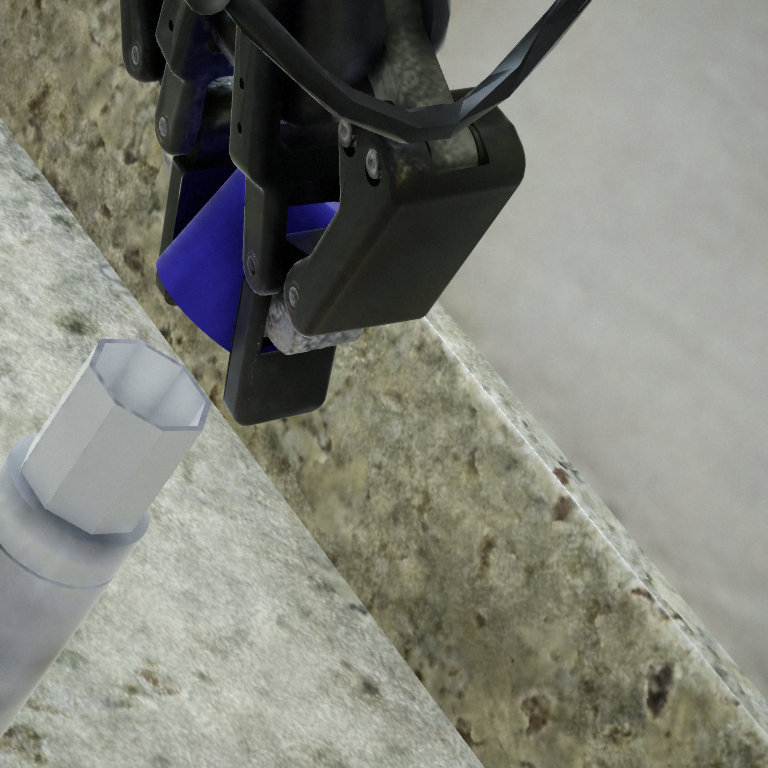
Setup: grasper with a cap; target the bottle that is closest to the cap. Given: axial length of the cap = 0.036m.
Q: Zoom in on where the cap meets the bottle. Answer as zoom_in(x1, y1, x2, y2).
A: zoom_in(60, 120, 400, 460)
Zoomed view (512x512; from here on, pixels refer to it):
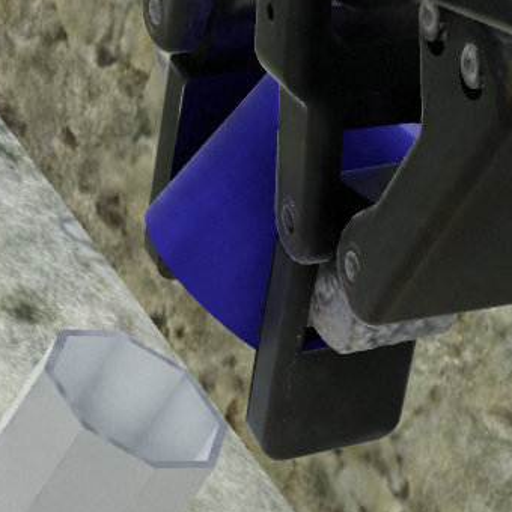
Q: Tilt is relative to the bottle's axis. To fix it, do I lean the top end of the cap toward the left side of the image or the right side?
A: Left side
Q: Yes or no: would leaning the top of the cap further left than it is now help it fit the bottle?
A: yes
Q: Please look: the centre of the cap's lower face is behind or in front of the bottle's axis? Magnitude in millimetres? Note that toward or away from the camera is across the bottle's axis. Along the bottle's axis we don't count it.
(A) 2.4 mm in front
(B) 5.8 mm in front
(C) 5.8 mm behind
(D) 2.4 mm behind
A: C
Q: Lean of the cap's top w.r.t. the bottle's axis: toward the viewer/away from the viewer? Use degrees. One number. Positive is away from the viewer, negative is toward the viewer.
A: +10
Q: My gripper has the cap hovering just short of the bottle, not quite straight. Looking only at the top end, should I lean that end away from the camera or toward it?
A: Toward the camera.
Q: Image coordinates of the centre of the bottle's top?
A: [137, 398]
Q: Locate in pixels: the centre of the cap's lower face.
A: [244, 290]
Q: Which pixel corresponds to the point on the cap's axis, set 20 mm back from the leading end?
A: [333, 189]
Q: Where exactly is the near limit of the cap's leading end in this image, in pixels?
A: [224, 326]
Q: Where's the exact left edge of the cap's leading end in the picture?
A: [147, 207]
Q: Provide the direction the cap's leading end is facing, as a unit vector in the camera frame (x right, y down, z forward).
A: [-0.65, 0.70, 0.29]
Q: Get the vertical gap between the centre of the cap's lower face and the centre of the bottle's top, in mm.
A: 21.4
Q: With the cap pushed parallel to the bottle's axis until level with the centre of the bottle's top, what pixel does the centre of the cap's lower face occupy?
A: [172, 396]
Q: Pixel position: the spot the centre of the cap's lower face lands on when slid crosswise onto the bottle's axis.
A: [209, 290]
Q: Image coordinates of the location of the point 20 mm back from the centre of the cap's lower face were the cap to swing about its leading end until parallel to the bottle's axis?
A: [314, 186]
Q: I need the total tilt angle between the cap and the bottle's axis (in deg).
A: 13
